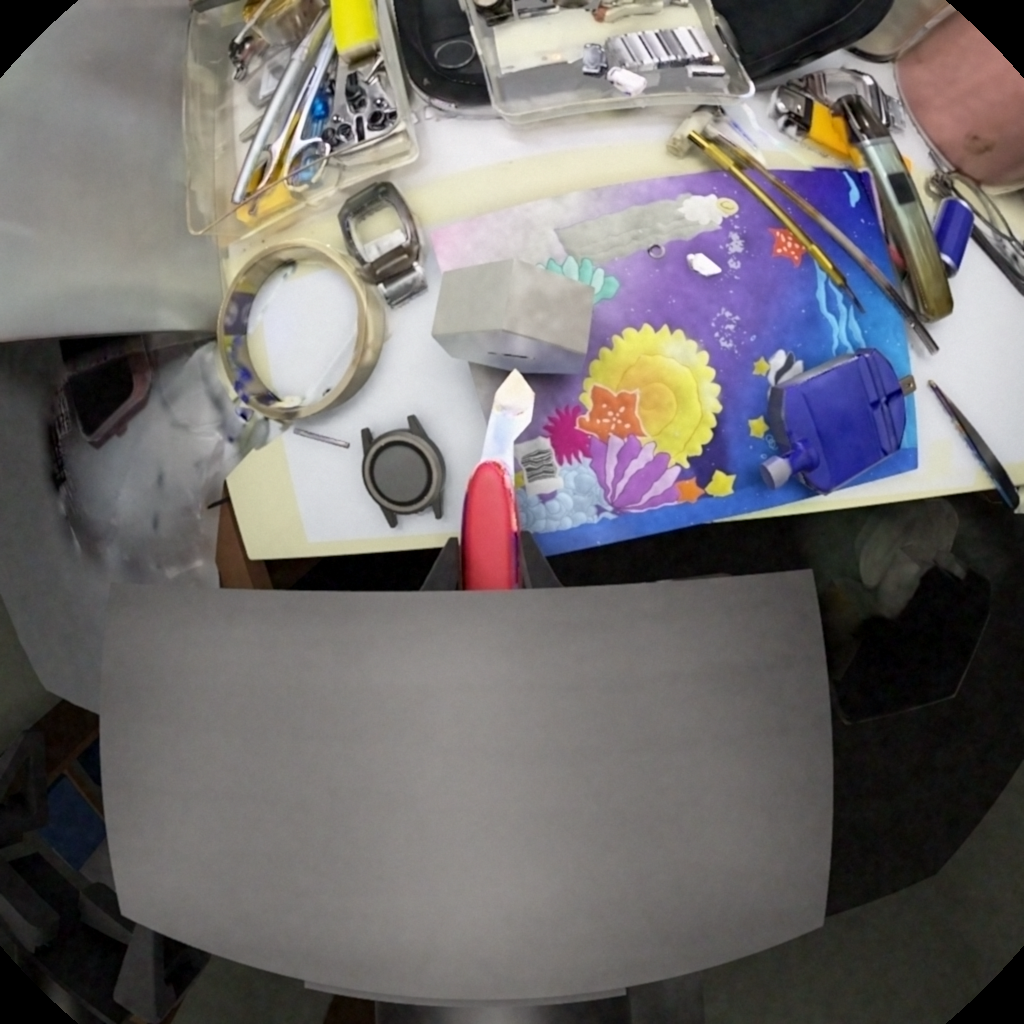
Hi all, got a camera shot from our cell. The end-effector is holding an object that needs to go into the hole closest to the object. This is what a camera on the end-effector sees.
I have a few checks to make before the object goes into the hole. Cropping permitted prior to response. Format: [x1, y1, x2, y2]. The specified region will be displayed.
[410, 280, 630, 500]
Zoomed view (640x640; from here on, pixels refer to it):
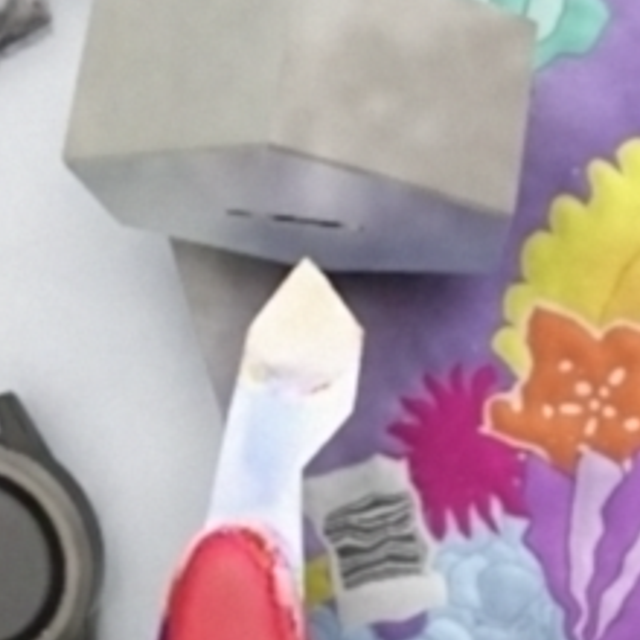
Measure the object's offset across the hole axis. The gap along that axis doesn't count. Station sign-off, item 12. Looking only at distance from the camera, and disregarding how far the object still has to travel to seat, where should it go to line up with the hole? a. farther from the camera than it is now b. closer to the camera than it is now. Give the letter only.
b
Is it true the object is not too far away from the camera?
No
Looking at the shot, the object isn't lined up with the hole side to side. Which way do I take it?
Left
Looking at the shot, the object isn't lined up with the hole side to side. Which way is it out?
Right
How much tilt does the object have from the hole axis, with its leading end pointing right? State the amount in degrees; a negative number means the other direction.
-5
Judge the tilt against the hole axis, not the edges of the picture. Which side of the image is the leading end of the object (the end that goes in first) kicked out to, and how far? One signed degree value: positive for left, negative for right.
5°
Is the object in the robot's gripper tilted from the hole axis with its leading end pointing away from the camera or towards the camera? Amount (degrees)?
9° towards
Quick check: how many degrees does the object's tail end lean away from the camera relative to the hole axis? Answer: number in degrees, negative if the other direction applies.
9
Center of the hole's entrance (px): (294, 219)
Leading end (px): (307, 257)
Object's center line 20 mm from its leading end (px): (296, 429)
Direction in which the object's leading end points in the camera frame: [0.07, -0.96, -0.26]
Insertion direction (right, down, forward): [0.15, -0.98, -0.10]
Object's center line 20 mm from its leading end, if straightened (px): (281, 428)
